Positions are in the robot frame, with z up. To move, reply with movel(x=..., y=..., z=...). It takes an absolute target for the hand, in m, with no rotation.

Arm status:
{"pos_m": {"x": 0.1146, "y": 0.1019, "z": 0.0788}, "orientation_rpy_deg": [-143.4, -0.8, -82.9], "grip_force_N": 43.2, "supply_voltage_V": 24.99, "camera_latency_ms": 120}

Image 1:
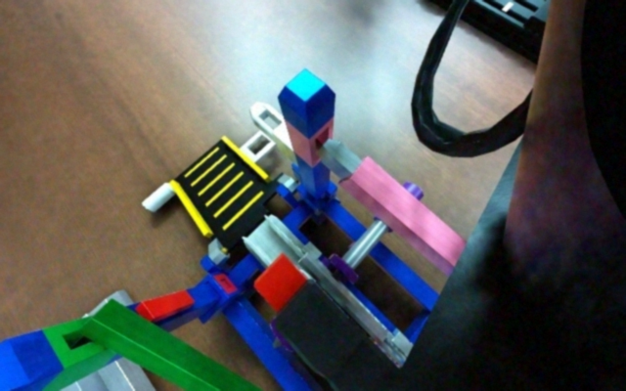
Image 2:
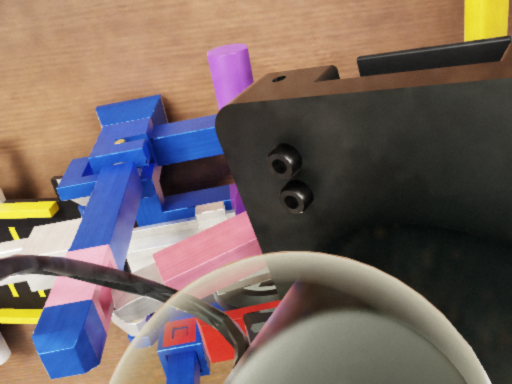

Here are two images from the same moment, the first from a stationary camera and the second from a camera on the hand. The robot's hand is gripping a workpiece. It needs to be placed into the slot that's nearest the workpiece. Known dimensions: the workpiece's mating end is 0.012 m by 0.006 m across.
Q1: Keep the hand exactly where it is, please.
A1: movel(x=0.1146, y=0.1019, z=0.0788)
